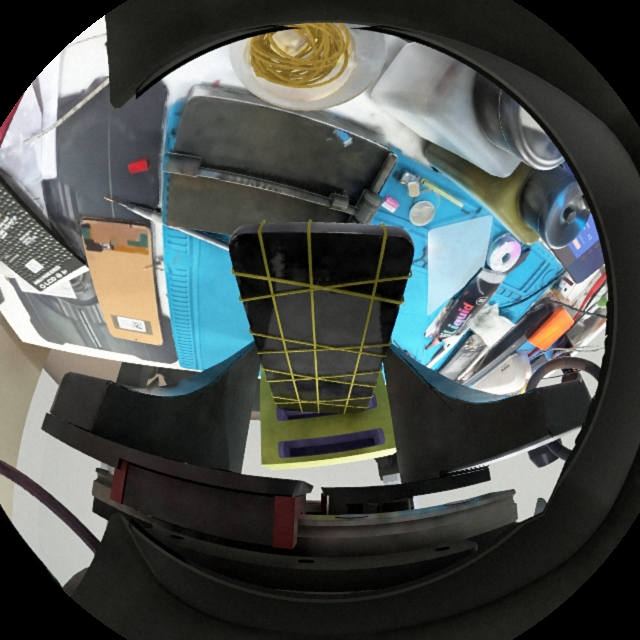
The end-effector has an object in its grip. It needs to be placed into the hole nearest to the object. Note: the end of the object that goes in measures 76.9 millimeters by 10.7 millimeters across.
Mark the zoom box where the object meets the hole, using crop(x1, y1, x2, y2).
crop(150, 150, 430, 430)
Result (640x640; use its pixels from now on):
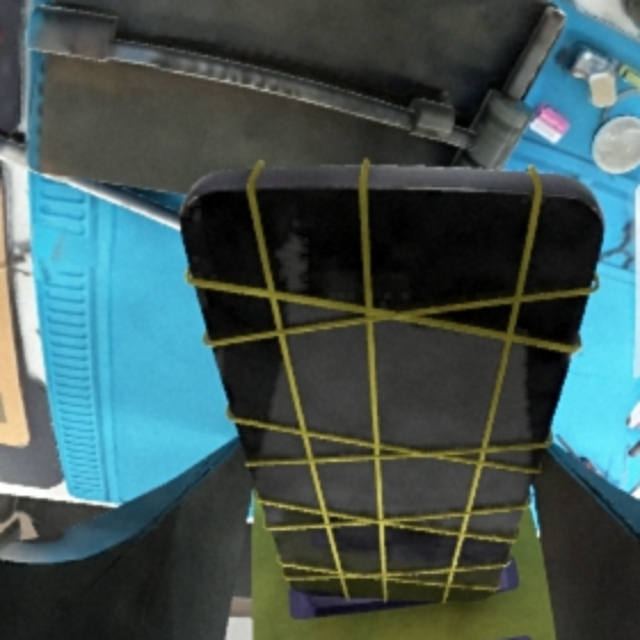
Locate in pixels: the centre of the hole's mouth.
[403, 589]
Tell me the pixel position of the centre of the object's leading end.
[392, 591]
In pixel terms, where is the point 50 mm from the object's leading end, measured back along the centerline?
[392, 527]
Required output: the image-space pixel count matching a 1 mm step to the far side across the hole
2.4
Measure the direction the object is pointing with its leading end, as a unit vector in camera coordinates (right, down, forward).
[0.01, 0.68, 0.73]
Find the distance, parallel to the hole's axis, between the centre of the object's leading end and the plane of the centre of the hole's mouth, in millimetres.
Hard to tell at this size: probably 0 to 6 mm. A closer look would help.
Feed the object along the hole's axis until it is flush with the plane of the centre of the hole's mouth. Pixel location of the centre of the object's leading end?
[393, 593]
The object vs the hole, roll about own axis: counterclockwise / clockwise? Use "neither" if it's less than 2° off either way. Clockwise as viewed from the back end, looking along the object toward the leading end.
Clockwise
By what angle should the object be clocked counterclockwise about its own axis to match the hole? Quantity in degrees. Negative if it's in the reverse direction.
+9
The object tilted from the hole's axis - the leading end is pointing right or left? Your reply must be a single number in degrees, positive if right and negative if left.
-5
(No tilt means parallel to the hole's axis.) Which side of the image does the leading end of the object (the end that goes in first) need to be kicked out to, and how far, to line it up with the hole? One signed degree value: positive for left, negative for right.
-5°
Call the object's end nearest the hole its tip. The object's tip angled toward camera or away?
toward
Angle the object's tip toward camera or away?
away
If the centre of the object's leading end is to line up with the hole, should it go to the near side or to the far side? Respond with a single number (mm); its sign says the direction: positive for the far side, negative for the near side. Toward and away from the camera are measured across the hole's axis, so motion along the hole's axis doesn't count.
+1.1
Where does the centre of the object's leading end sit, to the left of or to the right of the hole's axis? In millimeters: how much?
Left, 4.2 mm
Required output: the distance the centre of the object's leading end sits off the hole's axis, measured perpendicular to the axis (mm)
4.3 mm
